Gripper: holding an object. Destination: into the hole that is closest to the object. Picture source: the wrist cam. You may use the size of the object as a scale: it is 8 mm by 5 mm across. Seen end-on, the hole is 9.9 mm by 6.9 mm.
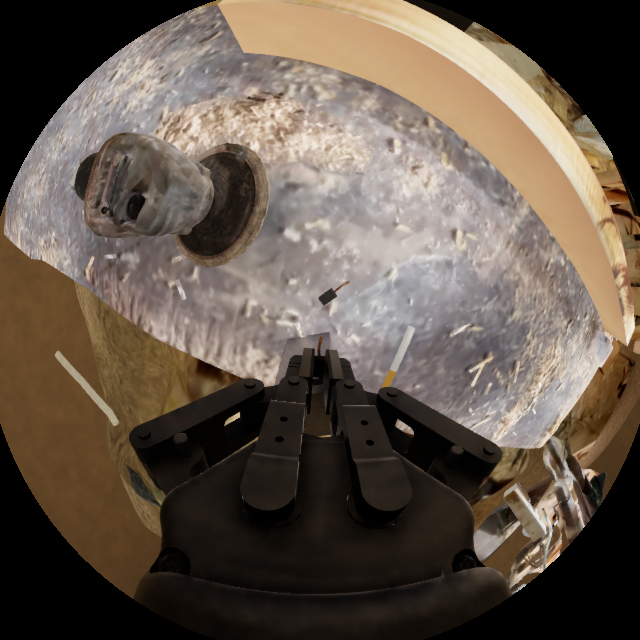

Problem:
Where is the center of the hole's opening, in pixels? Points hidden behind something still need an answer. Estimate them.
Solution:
(318, 381)
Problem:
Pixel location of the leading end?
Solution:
(317, 375)
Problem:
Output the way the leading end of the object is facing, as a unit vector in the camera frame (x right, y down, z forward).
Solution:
[-0.08, 0.90, 0.43]
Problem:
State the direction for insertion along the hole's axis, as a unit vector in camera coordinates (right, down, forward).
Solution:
[0.19, 0.91, 0.38]
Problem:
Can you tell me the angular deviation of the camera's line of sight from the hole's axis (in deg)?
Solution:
53
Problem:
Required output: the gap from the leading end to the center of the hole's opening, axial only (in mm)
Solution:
2.9
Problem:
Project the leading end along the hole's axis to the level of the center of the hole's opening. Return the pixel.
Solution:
(318, 378)
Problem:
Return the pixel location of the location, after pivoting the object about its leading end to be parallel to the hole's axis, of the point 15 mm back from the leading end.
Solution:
(313, 356)
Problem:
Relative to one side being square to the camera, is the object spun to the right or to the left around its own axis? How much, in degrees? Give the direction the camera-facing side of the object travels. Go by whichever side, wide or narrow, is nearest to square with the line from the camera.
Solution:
Unclear from this view: probably between 13° left and 19° right. I'd look again from closer, or from another side.
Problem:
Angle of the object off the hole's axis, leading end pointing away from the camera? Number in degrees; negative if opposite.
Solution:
5
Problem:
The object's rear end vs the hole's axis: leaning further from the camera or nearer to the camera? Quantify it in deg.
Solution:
5° nearer
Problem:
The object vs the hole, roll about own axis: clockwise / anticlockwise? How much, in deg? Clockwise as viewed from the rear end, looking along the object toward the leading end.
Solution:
Unclear from this view: somewhere between 15° clockwise and 17° anticlockwise. I'd look again from closer, or from another side.
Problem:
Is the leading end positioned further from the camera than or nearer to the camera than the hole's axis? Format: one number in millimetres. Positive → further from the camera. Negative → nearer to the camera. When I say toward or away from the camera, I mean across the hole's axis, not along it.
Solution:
3.0
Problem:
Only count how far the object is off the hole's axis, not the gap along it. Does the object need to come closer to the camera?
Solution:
Yes.
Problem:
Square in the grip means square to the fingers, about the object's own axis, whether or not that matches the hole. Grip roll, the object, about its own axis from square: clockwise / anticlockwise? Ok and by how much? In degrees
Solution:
Hard to tell from this view: probably between 25° clockwise and 7° anticlockwise. I'd look again from closer, or from another side.
